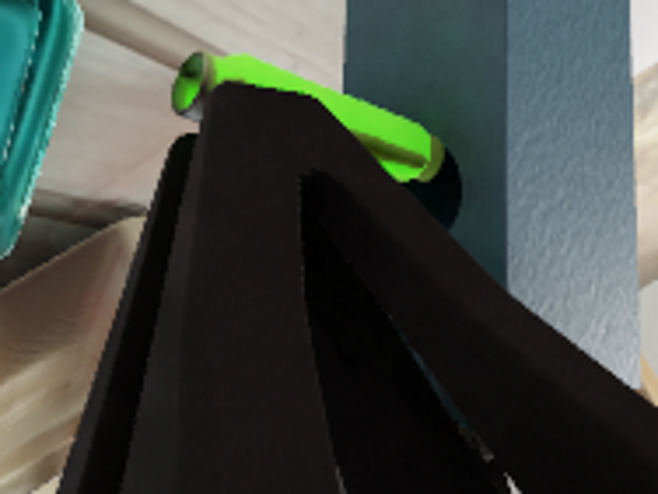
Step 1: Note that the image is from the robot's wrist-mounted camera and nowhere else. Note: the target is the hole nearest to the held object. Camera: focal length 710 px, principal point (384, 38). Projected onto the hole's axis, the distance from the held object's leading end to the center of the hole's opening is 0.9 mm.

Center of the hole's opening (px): (426, 189)
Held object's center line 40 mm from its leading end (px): (204, 85)
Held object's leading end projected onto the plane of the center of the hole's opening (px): (431, 158)

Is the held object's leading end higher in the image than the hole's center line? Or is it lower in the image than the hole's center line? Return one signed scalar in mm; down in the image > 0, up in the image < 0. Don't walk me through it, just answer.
-4.8

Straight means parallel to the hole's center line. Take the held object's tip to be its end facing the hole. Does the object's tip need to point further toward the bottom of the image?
No

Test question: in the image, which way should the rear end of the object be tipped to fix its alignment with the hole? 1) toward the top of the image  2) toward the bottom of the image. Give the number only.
2
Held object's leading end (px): (427, 158)
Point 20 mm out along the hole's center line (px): (329, 191)

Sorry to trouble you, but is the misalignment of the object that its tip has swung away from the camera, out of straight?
No

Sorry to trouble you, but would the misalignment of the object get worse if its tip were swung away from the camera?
No
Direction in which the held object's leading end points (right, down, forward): [0.73, 0.33, 0.60]
